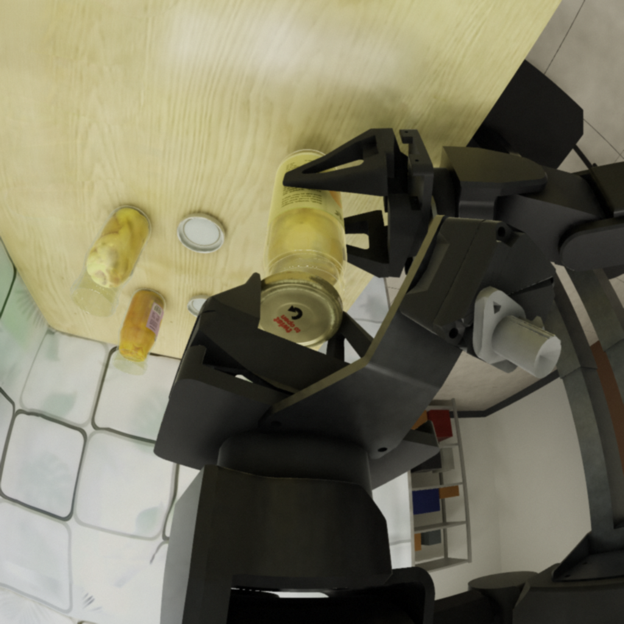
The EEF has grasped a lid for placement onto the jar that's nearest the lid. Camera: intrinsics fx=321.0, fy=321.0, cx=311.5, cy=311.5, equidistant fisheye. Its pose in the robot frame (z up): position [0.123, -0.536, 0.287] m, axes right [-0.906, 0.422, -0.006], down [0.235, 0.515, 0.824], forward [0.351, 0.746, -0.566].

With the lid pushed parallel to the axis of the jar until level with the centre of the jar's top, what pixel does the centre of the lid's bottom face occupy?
(295, 293)
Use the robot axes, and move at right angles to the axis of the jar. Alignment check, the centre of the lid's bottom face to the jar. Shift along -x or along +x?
-x
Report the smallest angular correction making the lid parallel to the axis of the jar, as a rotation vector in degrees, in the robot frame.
[-12, 5, 0]
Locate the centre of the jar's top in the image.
(304, 293)
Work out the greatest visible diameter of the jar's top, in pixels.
83 px
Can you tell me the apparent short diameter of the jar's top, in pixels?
51 px
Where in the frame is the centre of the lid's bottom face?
(295, 309)
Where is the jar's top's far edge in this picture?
(303, 316)
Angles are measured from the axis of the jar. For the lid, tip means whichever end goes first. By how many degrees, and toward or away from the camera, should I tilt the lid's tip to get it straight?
13 degrees, toward the camera.
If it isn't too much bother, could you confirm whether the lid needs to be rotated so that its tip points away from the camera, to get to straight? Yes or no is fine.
No
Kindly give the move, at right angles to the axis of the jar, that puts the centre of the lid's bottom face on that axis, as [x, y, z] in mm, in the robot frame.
[-4.6, 2.4, 0.0]
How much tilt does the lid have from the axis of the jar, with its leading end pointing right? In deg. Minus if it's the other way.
+1
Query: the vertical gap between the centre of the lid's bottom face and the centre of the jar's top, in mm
12.1 mm
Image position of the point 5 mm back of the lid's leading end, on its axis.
(294, 315)
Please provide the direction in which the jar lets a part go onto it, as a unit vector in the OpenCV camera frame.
[0.01, -0.82, 0.57]
